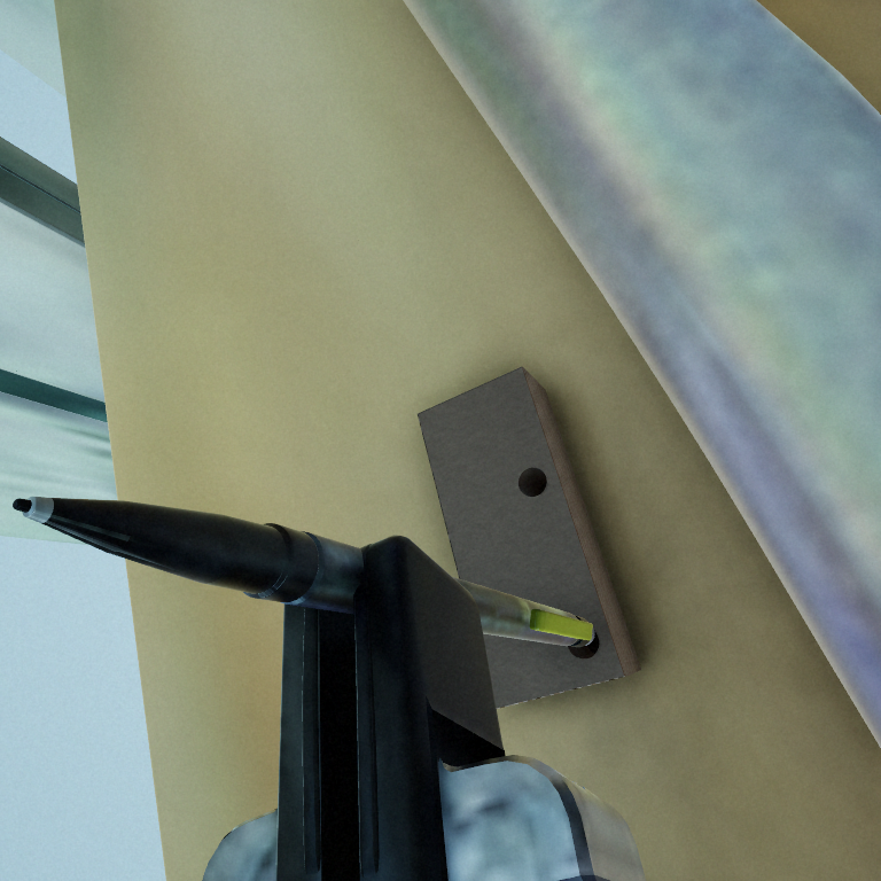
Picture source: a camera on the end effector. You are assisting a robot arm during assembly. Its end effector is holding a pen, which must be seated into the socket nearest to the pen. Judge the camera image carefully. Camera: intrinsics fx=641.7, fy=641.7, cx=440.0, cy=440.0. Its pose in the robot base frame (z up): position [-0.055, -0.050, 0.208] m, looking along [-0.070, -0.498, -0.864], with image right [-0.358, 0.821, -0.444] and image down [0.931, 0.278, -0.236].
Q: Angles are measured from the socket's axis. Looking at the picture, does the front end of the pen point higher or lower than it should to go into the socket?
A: lower

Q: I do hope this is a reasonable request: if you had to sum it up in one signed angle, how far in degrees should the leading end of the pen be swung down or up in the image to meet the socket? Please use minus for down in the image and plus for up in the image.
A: +5°

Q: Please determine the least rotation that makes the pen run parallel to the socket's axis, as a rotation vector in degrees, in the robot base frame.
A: [-2, 4, 0]

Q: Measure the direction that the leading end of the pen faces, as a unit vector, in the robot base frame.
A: [0.07, 0.04, -1.00]

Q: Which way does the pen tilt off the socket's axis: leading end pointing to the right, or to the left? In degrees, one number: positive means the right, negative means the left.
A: 1

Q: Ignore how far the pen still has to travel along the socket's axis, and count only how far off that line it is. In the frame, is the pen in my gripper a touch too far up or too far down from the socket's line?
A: up

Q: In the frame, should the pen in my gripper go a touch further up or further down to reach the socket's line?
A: down

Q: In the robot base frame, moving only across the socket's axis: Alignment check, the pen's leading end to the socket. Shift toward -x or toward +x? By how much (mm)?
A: +x, 3.2 mm

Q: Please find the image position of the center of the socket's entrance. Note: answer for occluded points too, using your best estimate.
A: (582, 641)

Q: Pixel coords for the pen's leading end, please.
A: (583, 633)

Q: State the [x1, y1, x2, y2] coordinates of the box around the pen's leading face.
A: [571, 620, 595, 645]

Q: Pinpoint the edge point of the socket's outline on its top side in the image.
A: (581, 624)

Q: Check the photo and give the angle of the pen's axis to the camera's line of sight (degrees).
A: 15°

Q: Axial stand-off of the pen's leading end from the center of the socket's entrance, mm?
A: Hard to tell when looking along the axis: probably 3 to 23 mm. A look from the side would help.

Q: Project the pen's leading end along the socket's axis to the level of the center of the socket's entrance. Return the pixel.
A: (591, 632)

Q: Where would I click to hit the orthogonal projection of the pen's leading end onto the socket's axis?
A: (574, 642)
